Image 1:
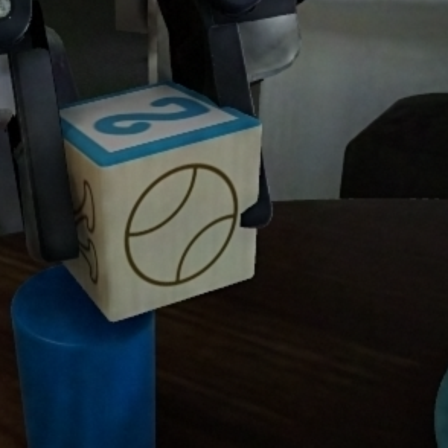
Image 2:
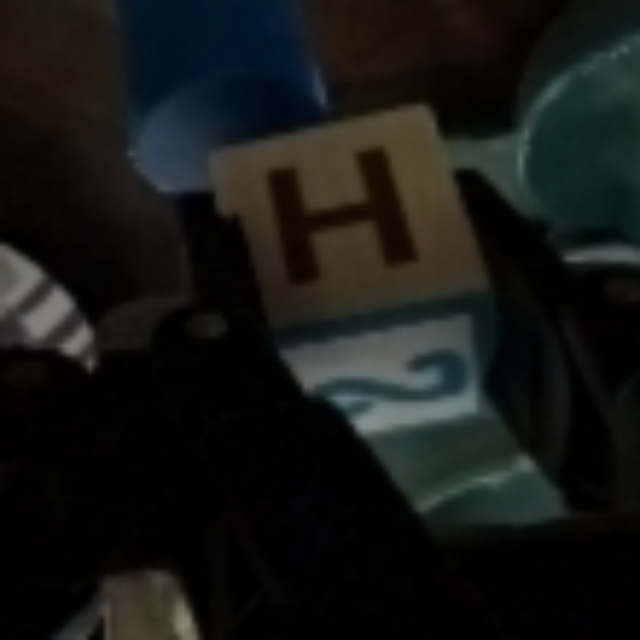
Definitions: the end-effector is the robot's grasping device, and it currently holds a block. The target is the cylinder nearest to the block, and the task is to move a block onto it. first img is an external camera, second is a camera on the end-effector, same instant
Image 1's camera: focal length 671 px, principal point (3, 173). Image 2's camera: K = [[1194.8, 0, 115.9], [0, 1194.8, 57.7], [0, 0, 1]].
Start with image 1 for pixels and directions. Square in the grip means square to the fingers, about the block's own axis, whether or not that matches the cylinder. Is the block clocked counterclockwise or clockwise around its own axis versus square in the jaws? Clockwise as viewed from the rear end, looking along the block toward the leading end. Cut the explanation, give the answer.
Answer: Counterclockwise
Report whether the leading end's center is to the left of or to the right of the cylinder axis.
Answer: Right
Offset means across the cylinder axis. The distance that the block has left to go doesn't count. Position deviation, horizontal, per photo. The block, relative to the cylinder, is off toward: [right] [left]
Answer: Right
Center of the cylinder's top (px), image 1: (81, 299)
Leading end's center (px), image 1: (144, 262)
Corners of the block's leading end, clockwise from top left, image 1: (45, 247), (171, 211), (258, 278), (110, 326)
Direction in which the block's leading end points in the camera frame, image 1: [0.11, 0.90, 0.42]
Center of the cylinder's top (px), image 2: (231, 142)
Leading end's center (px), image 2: (328, 189)
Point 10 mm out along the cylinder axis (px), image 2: (241, 196)
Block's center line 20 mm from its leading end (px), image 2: (358, 308)
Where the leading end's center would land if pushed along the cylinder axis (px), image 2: (317, 144)
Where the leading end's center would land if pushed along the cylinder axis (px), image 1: (145, 296)
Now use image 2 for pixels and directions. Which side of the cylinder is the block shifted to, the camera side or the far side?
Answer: The far side, 4.6 mm.
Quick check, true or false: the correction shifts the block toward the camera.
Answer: True
